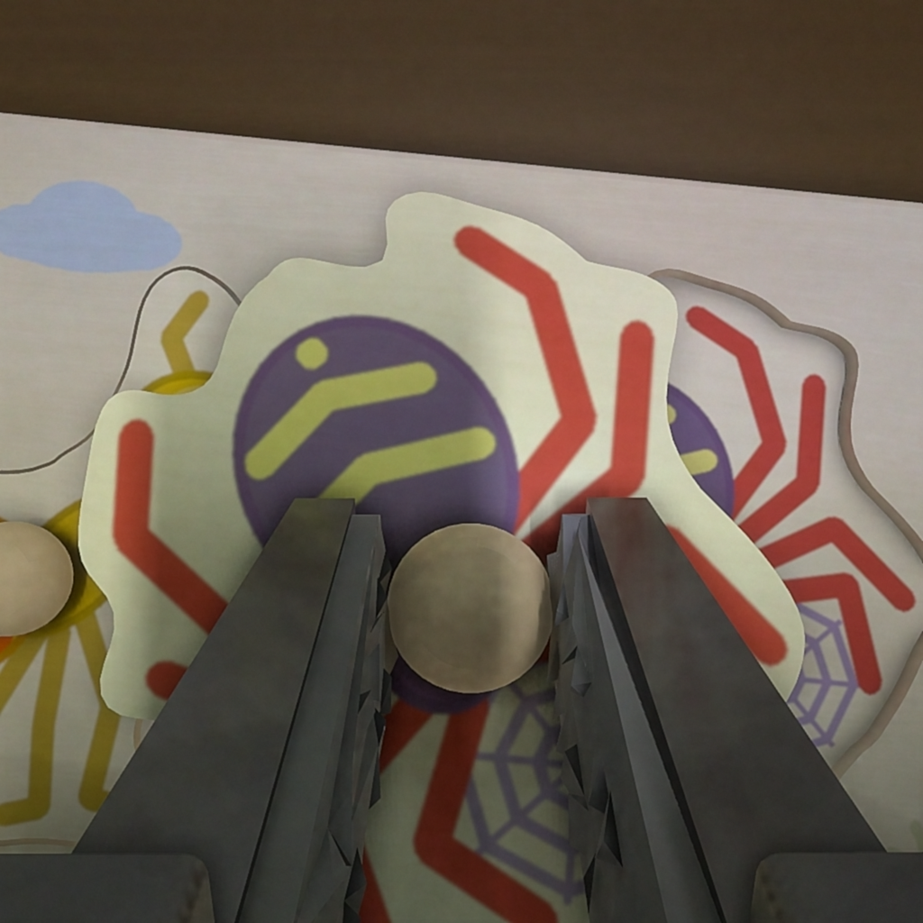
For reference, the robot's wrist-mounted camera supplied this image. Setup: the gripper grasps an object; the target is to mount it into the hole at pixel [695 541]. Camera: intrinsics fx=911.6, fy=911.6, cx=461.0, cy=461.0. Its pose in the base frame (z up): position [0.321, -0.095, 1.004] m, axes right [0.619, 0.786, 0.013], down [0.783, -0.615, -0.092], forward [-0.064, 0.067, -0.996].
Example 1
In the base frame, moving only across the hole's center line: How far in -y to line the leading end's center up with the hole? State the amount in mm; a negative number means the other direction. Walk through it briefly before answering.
Move right ≈ 29.7 mm, along [0.62, 0.79, 0.00]
Move down in the image ≈ -2.0 mm, along [0.79, -0.62, 0.00]
y: 29.7 × 0.79 + -2.0 × -0.62 = 24.7 mm
So: -24.7

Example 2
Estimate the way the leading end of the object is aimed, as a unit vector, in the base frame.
[0.05, -0.04, -1.00]

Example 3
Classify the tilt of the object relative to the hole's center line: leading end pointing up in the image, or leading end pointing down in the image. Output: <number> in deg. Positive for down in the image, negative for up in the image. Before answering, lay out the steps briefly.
Leading end at (448, 562)
10 mm back along its center line: (447, 556)
If it were straight, that would be at (448, 565)
The difference has a component of 8.5 px up in the image
At about 13.08 px/mm, that's 8.5 / 13.08 = 0.6 mm
Its rear end leans asin(0.6 / 10) = 3° that way, so its leading end points down in the image
So: 3

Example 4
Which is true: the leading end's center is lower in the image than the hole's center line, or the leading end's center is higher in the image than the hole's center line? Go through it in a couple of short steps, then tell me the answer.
Leading end at (448, 562), hole at (695, 541)
Gap along the axis ≈ 29.4 mm
Pushed straight in, it lands at (448, 558)
Its miss has a component of 16.6 px down in the image
Scale that way ≈ 8.36 px/mm
Offset = 16.6 / 8.36 = 2.0 mm
So: Lower

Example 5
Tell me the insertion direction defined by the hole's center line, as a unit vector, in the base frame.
[0.00, 0.00, -1.00]

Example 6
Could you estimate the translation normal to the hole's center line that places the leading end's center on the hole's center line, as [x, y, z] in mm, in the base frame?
[16.8, 24.5, 0.0]

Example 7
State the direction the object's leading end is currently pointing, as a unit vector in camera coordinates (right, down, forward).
[-0.01, 0.16, 0.99]

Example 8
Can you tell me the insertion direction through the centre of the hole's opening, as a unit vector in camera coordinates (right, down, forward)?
[-0.01, 0.09, 1.00]
